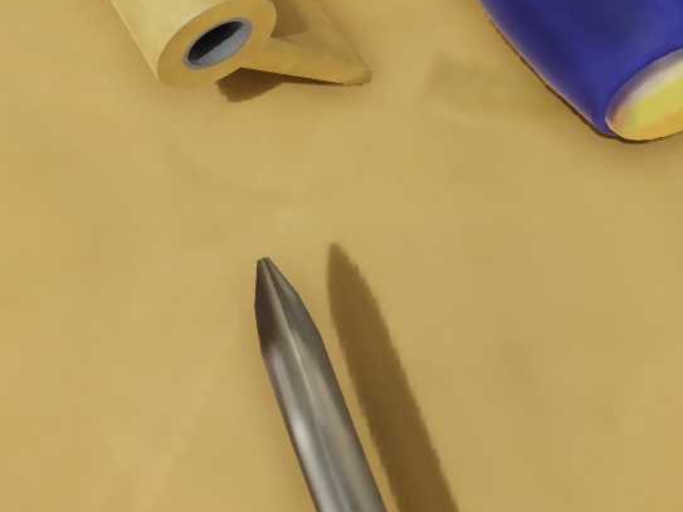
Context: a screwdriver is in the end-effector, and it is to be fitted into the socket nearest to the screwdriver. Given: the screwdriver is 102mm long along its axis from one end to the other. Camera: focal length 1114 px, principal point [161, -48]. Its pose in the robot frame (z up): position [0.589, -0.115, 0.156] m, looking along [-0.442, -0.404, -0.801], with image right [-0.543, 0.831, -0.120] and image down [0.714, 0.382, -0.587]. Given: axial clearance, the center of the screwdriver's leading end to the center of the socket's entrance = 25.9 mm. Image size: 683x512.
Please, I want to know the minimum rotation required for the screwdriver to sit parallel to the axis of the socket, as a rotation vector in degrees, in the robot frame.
[7, -4, 11]
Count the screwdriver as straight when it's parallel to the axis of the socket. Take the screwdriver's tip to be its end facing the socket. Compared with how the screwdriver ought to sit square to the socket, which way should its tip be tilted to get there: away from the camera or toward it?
Away from the camera
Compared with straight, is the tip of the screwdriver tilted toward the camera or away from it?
The tip is tilted 6° toward the camera.
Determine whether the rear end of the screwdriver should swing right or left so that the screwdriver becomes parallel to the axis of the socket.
Right
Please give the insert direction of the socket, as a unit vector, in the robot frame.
[-0.50, -0.87, 0.00]
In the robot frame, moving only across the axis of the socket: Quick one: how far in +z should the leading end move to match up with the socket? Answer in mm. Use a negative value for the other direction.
-4.6
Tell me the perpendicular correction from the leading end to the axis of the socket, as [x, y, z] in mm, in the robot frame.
[-7.6, 4.4, -4.6]
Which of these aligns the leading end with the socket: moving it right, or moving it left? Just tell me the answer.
Right
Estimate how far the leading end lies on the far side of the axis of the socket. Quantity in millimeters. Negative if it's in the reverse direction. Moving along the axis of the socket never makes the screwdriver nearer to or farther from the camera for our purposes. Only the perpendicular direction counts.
-6.1
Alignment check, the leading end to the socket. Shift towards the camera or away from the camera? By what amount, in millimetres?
Away, 6.1 mm
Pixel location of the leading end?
[262, 258]
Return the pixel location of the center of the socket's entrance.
[217, 44]
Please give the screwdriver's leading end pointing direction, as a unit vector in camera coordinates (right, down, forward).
[-0.28, -0.83, 0.48]
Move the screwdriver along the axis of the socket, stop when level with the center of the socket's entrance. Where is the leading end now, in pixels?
[143, 57]
